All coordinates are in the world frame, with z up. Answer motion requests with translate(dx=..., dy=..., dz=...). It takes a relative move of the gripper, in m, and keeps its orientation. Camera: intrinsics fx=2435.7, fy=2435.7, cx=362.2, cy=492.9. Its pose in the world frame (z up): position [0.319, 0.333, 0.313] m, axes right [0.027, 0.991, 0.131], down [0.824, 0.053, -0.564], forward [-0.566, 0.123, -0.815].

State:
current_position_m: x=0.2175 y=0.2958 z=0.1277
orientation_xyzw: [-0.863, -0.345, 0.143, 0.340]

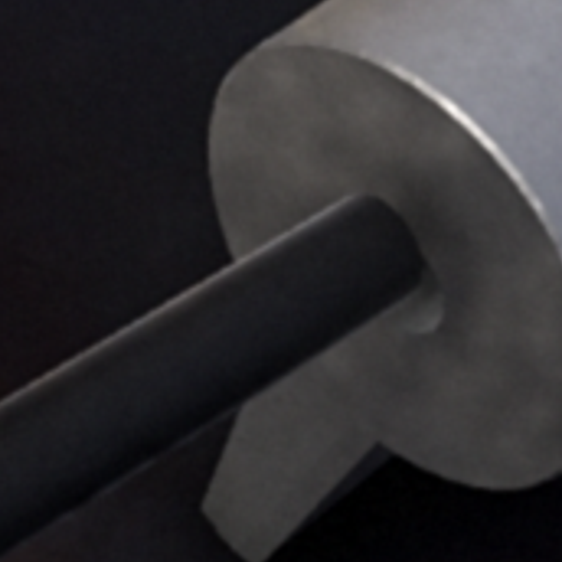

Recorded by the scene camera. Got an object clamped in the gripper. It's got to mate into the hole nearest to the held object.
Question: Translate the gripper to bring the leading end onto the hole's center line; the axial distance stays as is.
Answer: translate(dx=-0.0009, dy=-0.0009, dz=-0.0105)
